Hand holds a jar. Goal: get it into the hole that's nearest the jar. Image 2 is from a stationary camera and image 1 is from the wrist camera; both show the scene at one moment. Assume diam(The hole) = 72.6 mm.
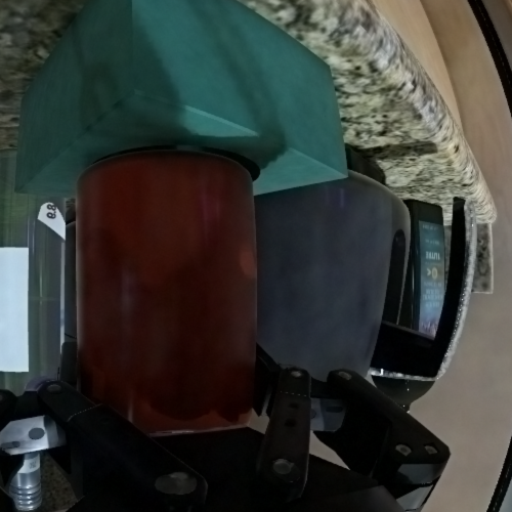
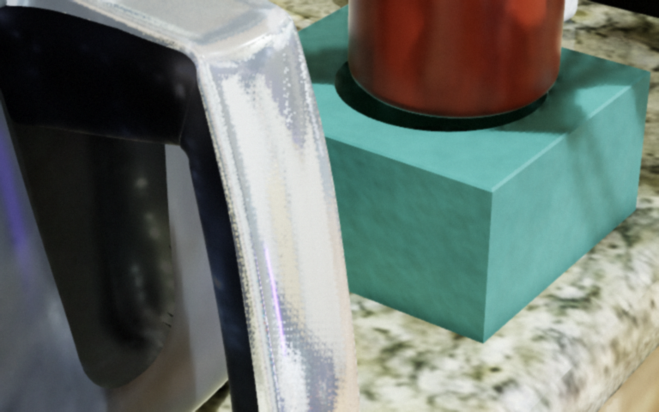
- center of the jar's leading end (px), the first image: (163, 175)
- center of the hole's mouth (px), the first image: (174, 175)
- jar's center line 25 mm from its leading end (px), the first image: (165, 235)
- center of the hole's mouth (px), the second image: (441, 83)
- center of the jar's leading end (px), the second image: (452, 73)
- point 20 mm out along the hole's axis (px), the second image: (443, 29)
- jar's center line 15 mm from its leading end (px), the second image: (454, 34)
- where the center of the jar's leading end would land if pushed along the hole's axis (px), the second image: (452, 77)
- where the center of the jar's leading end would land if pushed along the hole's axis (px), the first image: (163, 172)
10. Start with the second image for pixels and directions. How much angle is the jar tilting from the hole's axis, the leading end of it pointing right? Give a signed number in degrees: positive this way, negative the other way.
0
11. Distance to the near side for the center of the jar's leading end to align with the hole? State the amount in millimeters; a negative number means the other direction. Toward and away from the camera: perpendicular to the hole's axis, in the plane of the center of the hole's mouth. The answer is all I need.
+4.8
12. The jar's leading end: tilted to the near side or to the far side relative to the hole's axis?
far side
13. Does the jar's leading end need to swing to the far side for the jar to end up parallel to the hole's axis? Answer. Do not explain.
no
